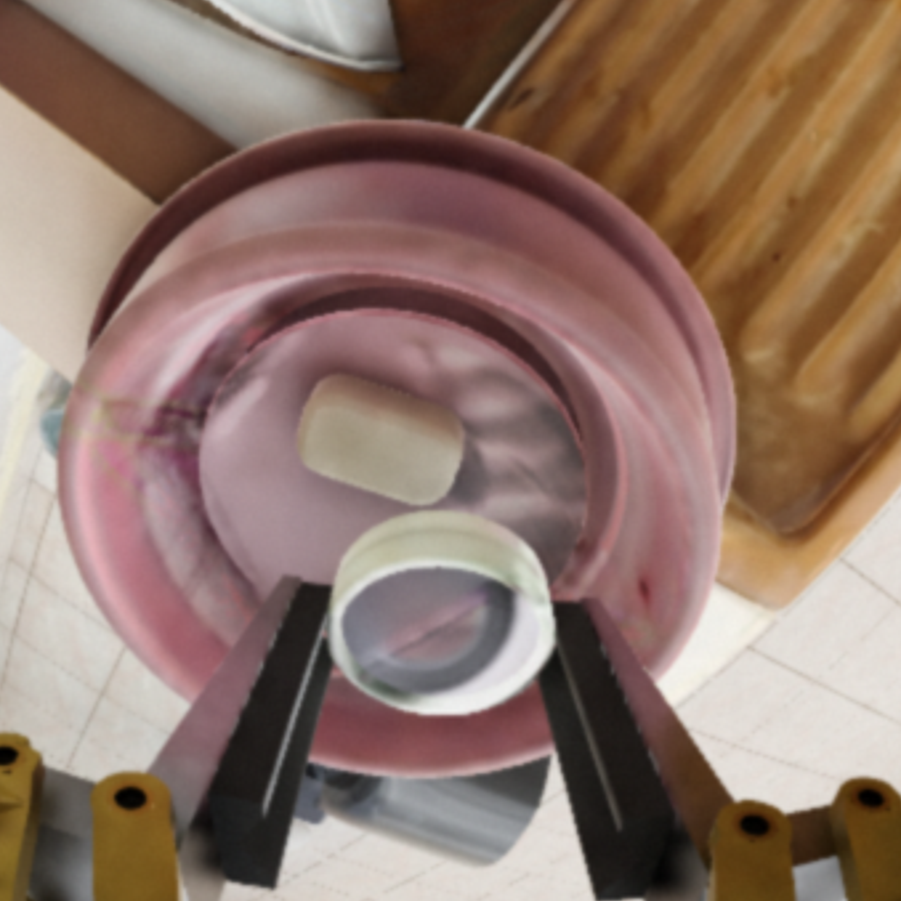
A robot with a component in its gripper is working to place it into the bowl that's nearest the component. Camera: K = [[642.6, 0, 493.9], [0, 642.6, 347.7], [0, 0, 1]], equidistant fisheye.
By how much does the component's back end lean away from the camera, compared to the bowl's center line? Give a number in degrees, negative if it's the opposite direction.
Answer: -1

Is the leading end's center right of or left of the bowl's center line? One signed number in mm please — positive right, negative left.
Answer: 16

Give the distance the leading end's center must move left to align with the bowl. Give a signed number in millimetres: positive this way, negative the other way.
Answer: 16

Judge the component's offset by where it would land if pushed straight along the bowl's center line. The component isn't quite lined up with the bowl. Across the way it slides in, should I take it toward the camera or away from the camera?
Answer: away

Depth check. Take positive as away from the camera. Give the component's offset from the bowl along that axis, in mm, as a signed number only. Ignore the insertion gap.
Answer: -4

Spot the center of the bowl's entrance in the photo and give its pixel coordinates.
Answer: [369, 592]

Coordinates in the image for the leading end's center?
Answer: [441, 596]

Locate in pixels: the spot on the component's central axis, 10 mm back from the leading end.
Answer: [440, 625]

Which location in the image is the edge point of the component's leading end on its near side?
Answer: [457, 509]

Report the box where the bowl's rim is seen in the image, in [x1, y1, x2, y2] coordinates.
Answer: [82, 272, 685, 768]

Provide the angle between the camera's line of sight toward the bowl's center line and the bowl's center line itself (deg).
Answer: 42

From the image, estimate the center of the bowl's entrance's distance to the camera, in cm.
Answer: 15.3 cm

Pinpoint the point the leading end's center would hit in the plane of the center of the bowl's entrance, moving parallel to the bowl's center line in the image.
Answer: [441, 591]
